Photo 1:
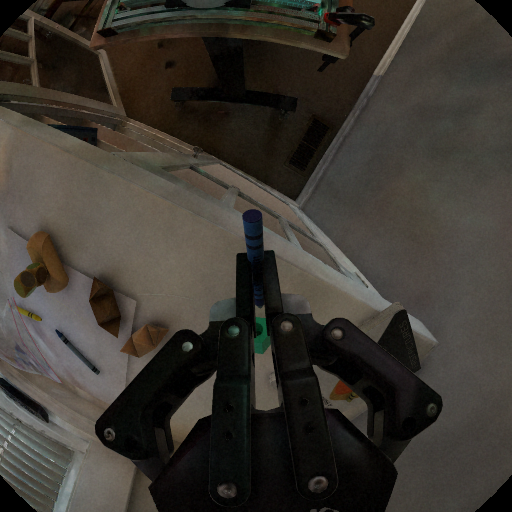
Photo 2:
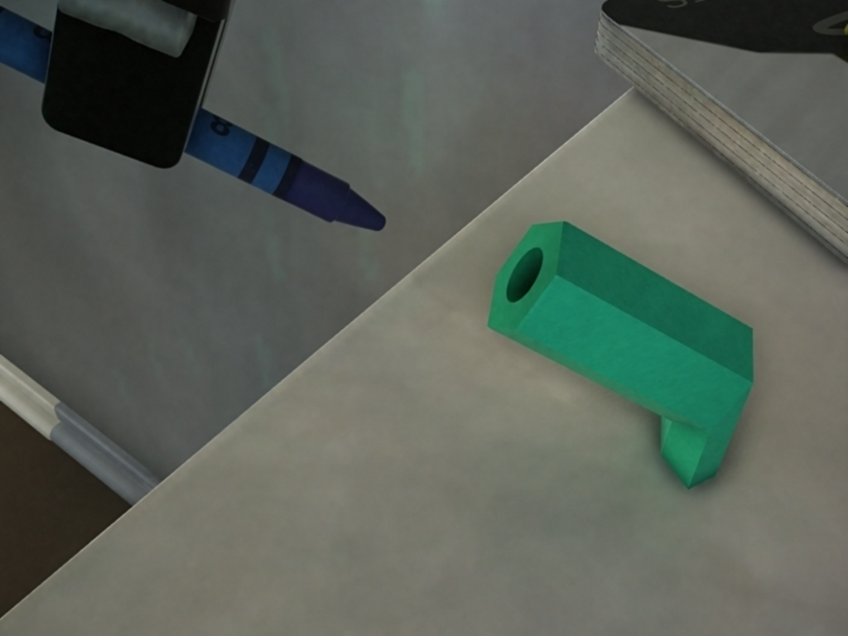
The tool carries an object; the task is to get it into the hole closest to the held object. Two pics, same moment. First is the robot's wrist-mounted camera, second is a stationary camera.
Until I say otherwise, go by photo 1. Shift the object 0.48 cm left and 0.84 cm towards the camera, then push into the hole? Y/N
Yes. It's already straight, so go ahead.
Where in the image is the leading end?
(260, 307)
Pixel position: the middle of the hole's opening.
(256, 329)
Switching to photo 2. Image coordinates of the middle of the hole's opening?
(524, 274)
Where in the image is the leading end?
(384, 225)
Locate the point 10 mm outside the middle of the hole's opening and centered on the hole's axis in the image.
(477, 249)
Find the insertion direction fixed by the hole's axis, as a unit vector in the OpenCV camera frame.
[0.84, 0.42, 0.33]
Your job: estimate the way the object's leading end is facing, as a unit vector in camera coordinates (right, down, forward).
[0.86, 0.40, 0.32]
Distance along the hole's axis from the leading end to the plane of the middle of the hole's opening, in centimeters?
2.45 cm
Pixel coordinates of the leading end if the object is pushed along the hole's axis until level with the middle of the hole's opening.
(497, 285)
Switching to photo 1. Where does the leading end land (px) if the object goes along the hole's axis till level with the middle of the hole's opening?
(261, 318)
